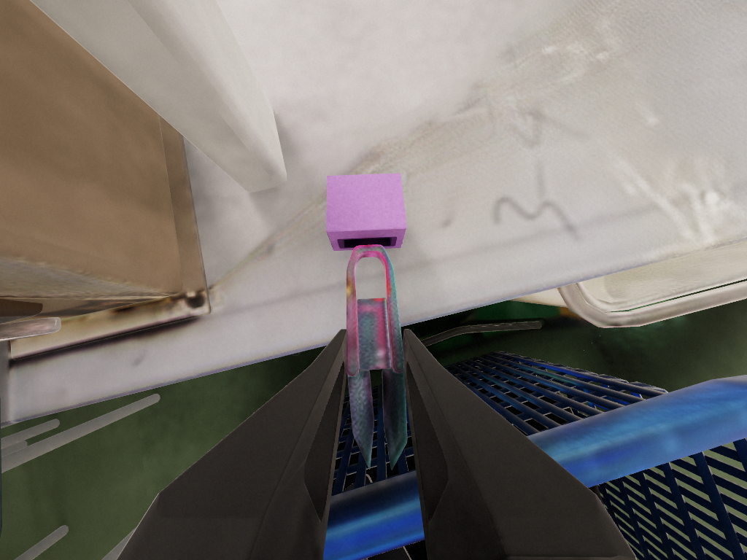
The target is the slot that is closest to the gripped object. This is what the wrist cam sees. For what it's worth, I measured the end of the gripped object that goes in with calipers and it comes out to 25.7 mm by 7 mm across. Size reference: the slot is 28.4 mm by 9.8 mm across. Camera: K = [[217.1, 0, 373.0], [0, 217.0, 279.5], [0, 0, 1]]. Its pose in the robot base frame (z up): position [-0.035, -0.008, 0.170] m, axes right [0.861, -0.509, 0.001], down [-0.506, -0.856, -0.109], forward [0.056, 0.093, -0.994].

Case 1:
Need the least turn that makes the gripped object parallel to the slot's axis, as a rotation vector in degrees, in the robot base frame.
[0, 0, 0]
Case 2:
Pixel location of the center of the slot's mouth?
(367,242)
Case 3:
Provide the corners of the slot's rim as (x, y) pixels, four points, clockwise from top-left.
(342,239), (392,237), (390,245), (344,247)
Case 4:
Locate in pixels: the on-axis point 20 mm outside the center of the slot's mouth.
(369,274)
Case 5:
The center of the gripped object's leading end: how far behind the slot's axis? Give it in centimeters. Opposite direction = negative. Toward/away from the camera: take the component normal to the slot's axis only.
-0.17
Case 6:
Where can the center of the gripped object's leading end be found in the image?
(368,247)
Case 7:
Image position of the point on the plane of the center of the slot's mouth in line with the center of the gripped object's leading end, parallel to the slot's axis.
(368,241)
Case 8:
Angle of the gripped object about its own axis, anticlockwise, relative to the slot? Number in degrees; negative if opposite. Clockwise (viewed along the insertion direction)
-2
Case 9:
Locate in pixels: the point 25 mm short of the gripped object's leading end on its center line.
(371,288)
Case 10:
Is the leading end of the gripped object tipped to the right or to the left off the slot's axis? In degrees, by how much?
0 deg
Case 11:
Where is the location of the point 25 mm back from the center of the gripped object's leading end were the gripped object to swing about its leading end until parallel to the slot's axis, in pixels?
(370,288)
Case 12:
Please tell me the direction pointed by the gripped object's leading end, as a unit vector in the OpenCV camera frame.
[-0.06, -0.94, 0.32]
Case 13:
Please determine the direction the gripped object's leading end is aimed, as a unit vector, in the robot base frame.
[0.45, 0.87, -0.22]
